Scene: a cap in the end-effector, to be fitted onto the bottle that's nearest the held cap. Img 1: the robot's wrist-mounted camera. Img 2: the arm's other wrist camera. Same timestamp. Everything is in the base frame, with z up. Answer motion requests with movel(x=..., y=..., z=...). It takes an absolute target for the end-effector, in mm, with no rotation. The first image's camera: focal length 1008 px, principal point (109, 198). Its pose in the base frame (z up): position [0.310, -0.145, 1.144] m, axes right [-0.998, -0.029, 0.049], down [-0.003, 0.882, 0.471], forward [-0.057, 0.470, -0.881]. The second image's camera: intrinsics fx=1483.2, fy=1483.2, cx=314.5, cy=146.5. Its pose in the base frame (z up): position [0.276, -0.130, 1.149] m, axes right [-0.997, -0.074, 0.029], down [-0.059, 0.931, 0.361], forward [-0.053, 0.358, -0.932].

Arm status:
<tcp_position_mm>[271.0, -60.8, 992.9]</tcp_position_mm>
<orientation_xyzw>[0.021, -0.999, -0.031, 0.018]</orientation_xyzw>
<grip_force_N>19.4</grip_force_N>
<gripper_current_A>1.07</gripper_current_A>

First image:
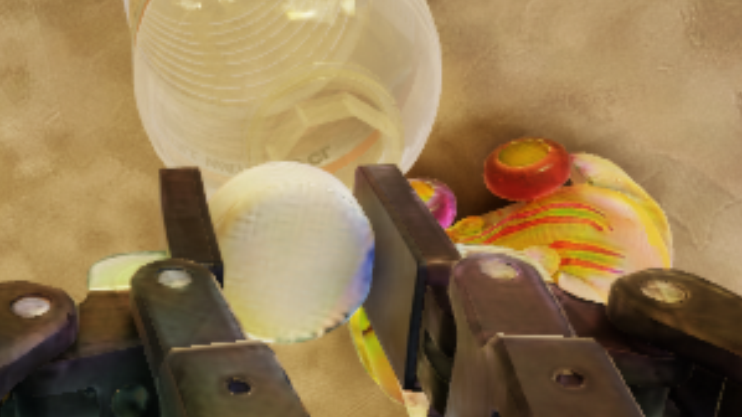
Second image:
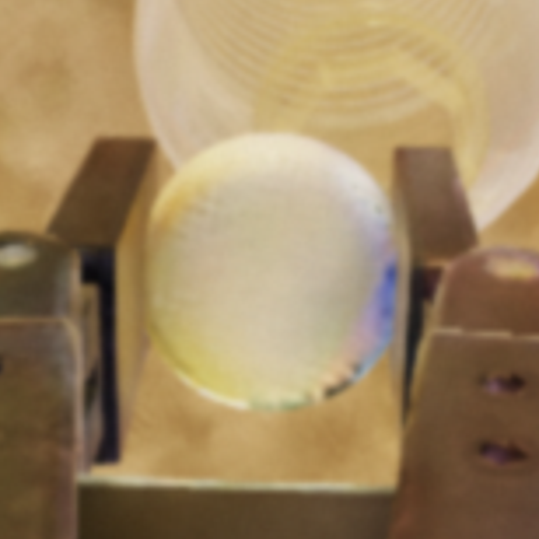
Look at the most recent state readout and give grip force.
19.4 N
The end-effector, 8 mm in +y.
movel(x=271.0, y=-52.8, z=992.9)
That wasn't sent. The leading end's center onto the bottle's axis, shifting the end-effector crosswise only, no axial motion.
movel(x=259.2, y=-69.1, z=992.9)
